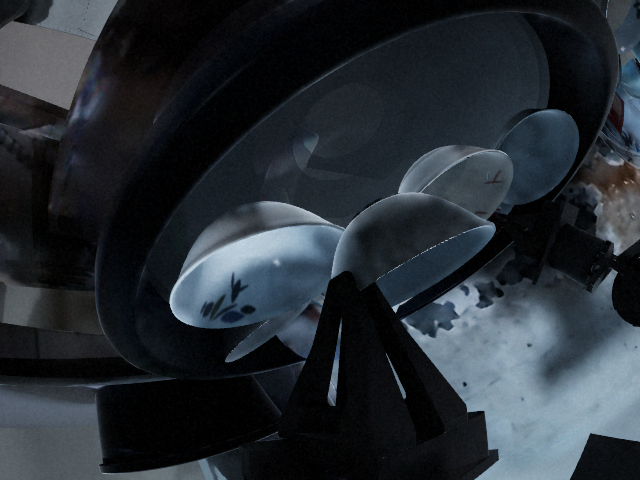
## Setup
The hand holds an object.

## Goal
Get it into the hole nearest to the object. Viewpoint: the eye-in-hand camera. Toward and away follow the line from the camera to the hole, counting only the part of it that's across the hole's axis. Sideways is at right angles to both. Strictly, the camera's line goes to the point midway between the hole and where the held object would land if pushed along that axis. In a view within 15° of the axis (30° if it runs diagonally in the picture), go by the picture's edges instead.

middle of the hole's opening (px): (352, 135)
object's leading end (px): (378, 215)
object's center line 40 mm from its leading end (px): (410, 270)
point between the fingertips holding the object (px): (348, 276)
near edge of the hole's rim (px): (324, 95)
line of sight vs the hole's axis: 49°
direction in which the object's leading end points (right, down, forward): [-0.38, -0.82, 0.43]
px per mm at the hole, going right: 1.4
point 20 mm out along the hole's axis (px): (367, 153)
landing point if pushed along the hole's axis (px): (341, 159)
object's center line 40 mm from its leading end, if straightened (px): (412, 268)
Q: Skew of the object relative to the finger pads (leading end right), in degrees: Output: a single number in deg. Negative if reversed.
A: -15
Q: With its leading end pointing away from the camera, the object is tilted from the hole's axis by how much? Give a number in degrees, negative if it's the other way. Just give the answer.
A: -2
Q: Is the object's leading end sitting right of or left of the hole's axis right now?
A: left
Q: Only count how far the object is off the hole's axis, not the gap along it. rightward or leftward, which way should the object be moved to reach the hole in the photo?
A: rightward
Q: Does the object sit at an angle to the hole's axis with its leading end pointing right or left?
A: right
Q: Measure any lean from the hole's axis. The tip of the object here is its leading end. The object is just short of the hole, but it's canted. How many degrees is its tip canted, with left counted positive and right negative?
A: -2°
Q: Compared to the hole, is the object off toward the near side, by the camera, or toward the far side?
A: Toward the far side, 14 mm.
